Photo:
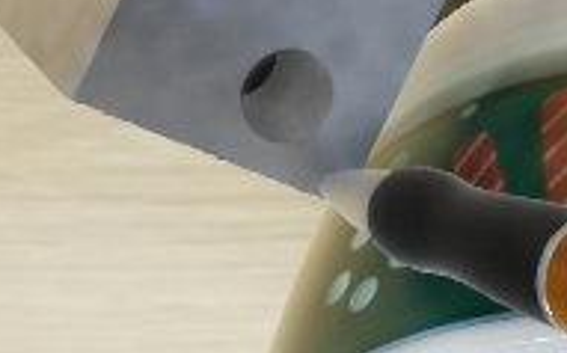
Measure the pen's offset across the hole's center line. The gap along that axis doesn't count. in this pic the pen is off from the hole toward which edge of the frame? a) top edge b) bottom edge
b
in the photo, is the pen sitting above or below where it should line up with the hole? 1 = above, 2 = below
2
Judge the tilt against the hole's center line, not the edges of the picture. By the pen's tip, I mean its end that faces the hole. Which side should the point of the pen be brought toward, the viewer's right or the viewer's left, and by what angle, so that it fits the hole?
The viewer's right, 5°
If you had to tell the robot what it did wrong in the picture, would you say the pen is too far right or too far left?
I'd say it's too far right.
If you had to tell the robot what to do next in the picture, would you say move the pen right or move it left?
I'd say move it left.
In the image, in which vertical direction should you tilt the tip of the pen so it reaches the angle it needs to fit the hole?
Up
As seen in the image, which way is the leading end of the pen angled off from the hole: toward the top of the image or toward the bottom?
bottom
